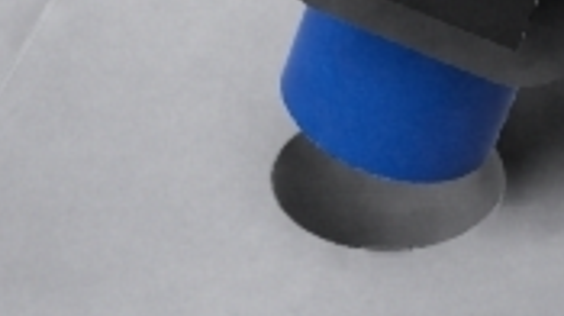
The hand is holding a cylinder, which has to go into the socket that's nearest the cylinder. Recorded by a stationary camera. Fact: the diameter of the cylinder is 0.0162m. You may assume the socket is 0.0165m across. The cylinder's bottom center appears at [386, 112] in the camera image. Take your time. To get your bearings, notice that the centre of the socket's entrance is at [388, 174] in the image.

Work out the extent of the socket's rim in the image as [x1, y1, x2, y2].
[274, 105, 503, 248]

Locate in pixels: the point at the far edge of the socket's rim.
[388, 104]

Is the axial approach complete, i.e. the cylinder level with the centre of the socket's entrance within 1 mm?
No

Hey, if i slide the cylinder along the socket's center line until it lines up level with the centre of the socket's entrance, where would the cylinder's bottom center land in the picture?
[386, 180]

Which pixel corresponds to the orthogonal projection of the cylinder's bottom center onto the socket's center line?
[388, 106]

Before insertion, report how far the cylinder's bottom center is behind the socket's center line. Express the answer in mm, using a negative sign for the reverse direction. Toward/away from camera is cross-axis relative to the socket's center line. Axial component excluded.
-1

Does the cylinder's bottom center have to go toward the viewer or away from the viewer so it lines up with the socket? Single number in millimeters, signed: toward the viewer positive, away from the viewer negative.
-1

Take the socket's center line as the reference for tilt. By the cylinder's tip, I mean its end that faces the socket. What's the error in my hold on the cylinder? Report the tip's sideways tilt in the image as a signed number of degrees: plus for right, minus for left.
-17°
